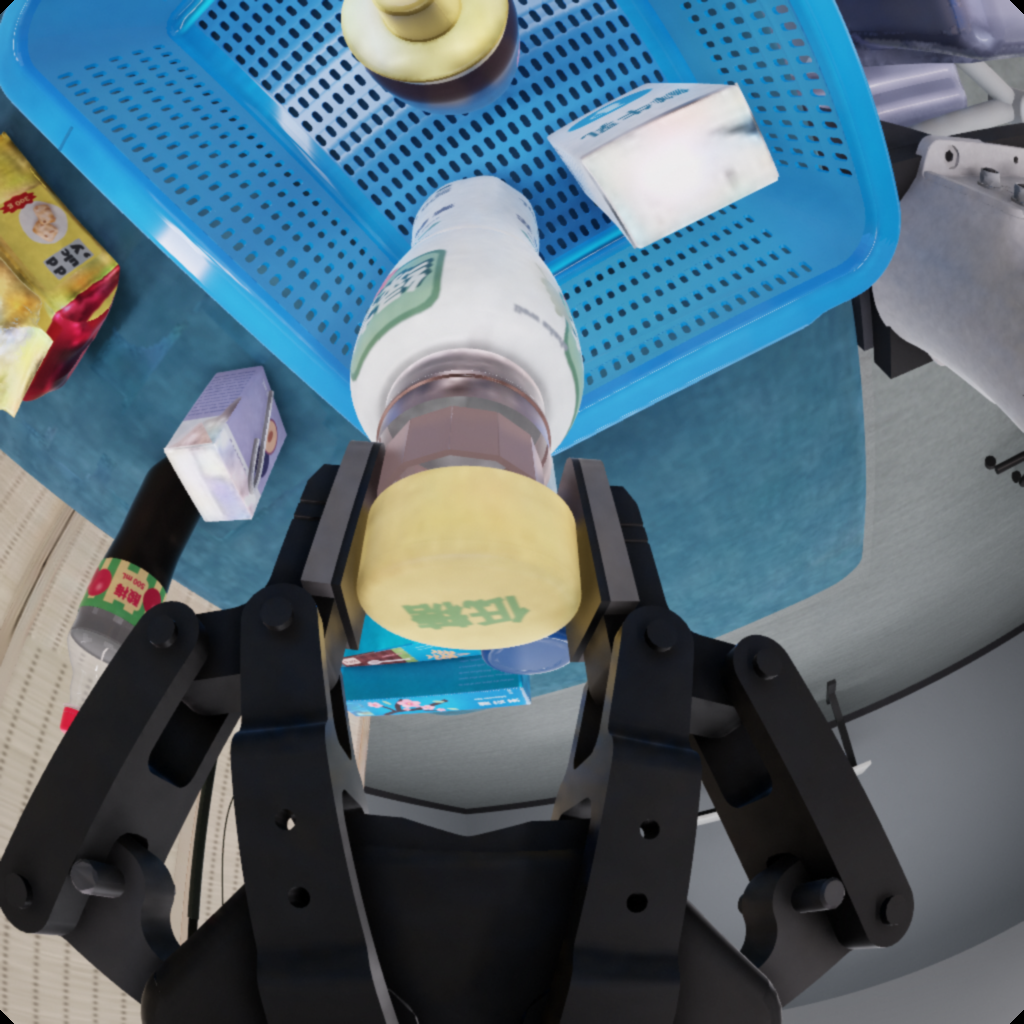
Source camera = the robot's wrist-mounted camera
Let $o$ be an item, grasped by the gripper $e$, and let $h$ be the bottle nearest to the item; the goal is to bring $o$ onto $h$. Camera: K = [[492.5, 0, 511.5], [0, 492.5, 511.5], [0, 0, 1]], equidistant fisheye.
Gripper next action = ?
Swing the item's back end 6° nearer to the camera, pivoting on its leading end. Shift the item 2 mm to the left. Then slide it straight on.
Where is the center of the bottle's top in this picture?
(460, 515)
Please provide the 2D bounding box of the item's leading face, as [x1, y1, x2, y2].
[368, 464, 575, 583]
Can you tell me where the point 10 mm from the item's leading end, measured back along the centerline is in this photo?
(469, 579)
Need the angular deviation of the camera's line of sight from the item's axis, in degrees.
56
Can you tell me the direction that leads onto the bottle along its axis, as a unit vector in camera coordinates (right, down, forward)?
[-0.04, -0.74, 0.68]
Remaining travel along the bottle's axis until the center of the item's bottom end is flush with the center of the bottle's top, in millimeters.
5 mm
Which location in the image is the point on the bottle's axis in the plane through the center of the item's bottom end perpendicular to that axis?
(460, 533)
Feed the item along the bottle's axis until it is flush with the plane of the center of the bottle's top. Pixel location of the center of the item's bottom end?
(471, 516)
